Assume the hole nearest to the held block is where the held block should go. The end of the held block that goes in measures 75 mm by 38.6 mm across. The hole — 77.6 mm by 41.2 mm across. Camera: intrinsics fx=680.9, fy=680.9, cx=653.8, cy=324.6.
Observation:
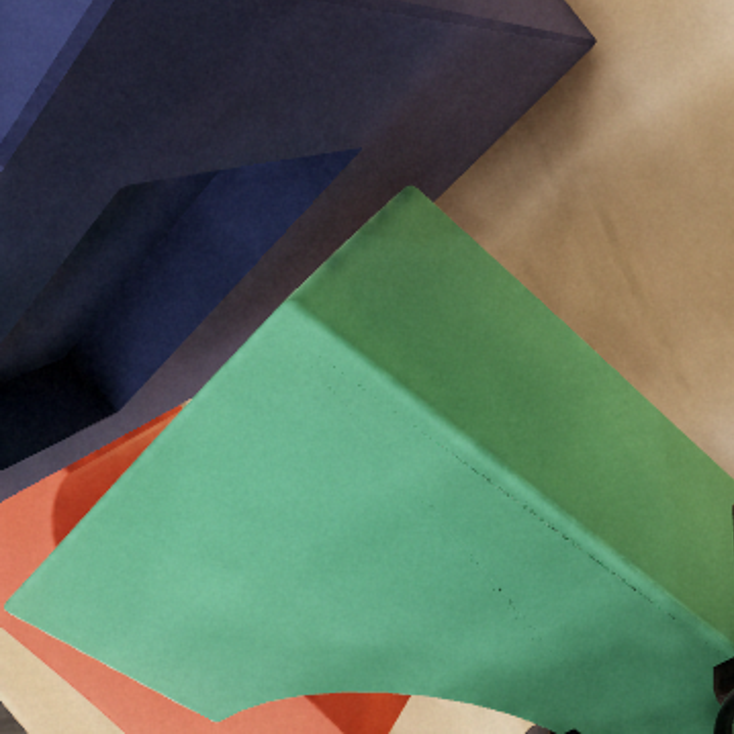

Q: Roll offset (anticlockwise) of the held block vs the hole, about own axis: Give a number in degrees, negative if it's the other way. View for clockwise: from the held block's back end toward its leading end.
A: 0
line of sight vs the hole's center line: 75°
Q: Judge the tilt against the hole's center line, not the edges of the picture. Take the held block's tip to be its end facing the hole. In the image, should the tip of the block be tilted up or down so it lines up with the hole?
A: up
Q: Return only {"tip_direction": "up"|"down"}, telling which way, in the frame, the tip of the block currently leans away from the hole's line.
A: {"tip_direction": "down"}
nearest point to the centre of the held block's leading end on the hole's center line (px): (186, 403)
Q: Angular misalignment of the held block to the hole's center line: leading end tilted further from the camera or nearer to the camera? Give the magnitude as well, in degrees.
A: nearer, 8°
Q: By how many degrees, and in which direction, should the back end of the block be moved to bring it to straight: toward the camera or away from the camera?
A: 8°, toward the camera
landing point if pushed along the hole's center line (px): (140, 318)
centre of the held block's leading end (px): (207, 385)
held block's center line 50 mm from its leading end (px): (470, 566)
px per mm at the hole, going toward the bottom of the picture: 8.2
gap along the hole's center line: 13 mm
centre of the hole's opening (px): (119, 336)
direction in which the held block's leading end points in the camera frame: [-0.67, -0.65, -0.35]
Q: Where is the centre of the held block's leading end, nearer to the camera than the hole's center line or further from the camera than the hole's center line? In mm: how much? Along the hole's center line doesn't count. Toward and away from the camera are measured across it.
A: nearer, 2 mm
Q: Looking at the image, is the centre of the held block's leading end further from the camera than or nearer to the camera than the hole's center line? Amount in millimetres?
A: nearer, 2 mm
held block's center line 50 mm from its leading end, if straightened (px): (442, 621)
